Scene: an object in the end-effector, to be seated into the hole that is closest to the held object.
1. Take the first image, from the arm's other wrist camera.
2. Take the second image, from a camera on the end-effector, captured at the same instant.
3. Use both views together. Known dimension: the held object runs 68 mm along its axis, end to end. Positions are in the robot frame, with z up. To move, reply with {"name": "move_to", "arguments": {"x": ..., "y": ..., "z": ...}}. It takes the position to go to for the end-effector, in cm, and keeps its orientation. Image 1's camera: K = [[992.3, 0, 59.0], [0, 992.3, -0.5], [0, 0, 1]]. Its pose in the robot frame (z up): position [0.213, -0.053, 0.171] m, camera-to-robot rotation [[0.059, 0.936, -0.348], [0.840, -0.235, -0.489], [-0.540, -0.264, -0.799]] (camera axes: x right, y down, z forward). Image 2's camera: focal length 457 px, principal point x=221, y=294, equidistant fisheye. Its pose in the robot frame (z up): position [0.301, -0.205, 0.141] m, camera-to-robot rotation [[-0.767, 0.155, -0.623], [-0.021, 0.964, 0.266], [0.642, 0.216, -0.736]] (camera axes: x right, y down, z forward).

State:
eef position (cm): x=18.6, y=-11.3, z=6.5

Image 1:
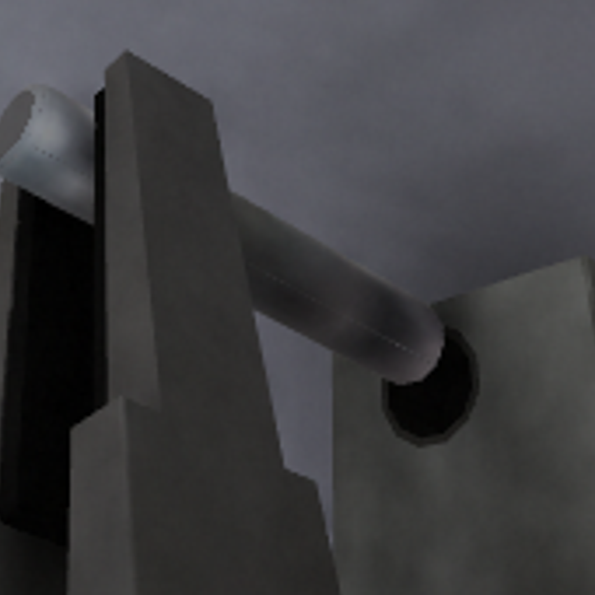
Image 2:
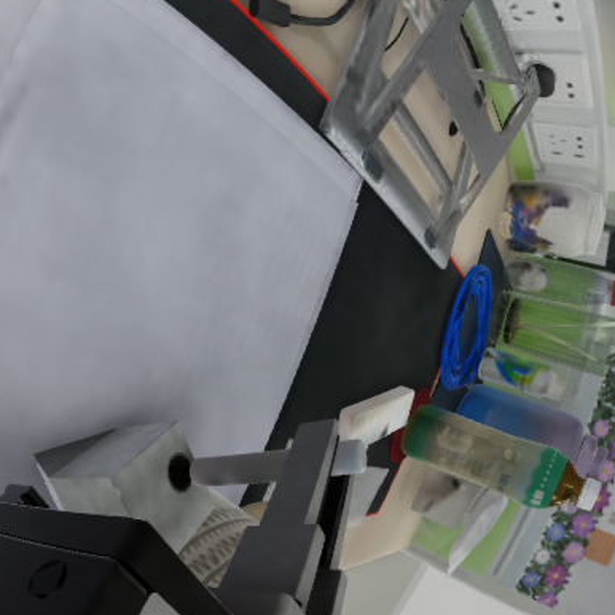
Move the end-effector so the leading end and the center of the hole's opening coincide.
{"name": "move_to", "arguments": {"x": 19.1, "y": -11.3, "z": 6.1}}
